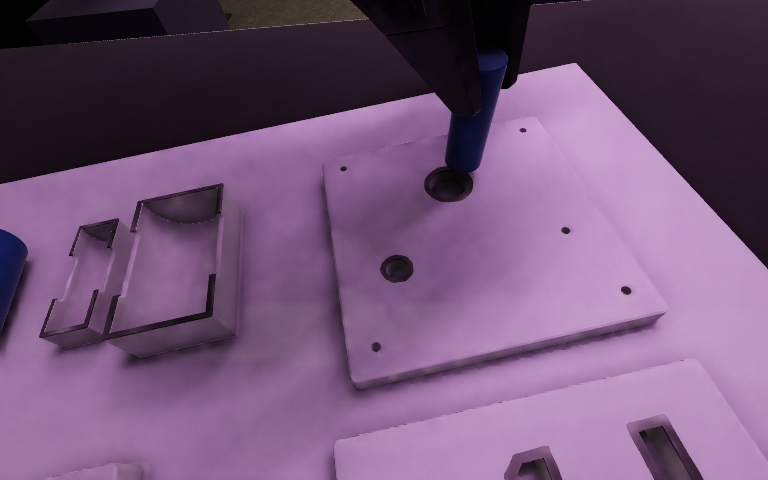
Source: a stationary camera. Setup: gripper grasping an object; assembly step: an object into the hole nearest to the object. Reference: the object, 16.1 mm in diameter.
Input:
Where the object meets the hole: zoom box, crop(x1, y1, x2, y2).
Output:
crop(310, 10, 560, 260)
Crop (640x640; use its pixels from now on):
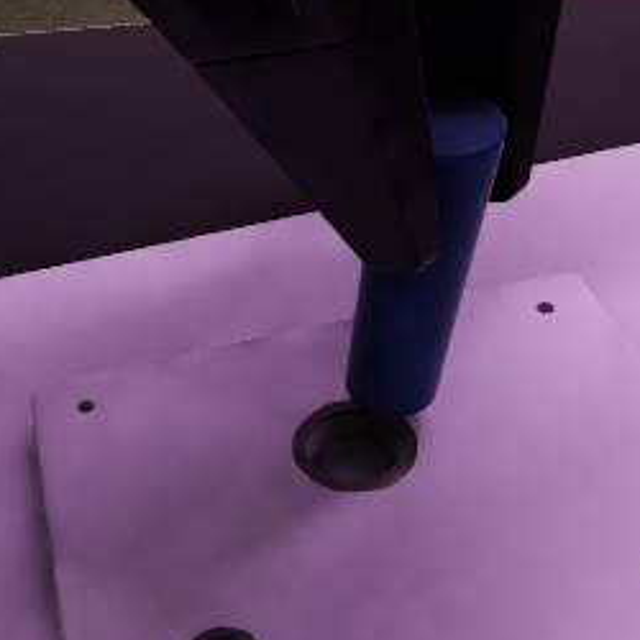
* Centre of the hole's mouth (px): [353, 444]
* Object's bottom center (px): [390, 384]
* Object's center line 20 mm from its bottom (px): [408, 295]
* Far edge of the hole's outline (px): [356, 409]
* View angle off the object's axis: 44°
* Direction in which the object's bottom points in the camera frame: [0.04, 0.51, 0.86]
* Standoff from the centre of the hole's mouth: 6.6 mm
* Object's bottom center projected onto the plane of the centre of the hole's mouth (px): [388, 411]
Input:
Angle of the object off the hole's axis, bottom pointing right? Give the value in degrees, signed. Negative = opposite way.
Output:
-4
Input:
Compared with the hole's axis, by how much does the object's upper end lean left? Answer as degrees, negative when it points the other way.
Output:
-4
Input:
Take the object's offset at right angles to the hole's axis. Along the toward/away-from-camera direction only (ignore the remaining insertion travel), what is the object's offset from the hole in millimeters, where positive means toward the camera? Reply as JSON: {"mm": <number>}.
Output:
{"mm": -8.4}
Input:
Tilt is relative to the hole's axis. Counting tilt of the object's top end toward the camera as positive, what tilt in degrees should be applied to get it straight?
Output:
-3°
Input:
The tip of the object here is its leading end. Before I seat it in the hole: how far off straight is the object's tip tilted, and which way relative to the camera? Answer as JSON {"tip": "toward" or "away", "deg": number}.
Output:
{"tip": "away", "deg": 3}
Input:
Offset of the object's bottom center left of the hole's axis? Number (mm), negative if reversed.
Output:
-5.6
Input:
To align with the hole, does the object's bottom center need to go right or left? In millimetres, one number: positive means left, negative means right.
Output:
+5.6
